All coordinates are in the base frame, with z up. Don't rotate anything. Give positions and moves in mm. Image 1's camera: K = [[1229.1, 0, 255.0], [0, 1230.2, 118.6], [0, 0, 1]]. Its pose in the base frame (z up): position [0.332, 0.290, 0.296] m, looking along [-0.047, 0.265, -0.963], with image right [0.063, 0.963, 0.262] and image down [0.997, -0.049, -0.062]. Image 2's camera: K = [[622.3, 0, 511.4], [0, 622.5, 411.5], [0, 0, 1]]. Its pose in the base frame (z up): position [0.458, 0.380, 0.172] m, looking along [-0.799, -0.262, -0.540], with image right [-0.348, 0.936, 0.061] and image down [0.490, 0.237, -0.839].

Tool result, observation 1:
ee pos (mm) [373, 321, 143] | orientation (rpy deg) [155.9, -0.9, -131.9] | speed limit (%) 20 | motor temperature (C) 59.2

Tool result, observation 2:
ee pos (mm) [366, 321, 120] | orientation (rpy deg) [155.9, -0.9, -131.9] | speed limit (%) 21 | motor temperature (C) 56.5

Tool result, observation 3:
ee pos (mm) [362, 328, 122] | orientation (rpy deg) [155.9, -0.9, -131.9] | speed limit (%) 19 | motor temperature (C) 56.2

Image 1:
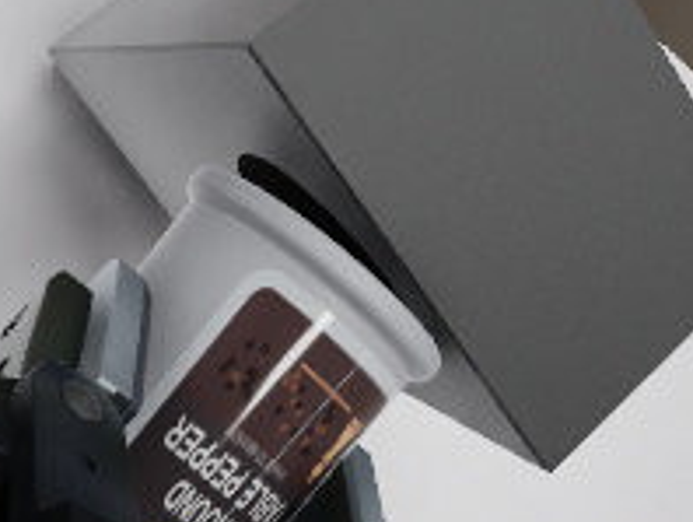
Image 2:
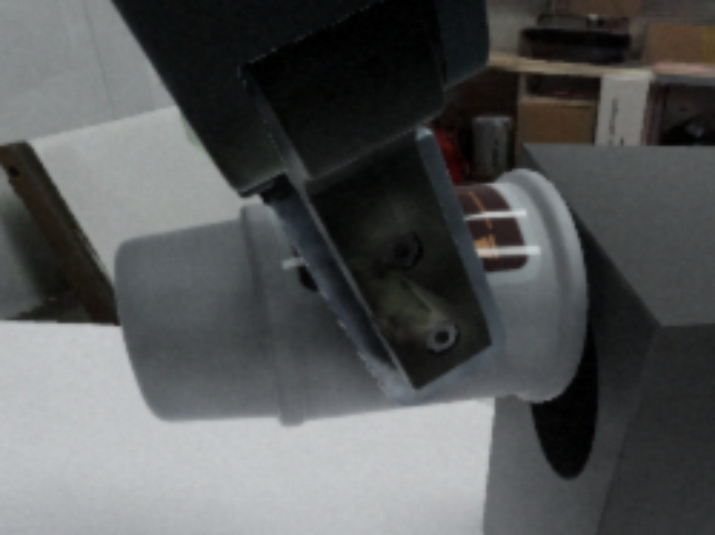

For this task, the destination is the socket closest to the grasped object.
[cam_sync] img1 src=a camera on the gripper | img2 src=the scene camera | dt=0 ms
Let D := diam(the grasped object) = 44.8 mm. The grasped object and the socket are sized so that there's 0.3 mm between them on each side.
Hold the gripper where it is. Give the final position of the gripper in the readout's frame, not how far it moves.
[362, 328, 122]
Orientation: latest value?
[155.9, -0.9, -131.9]
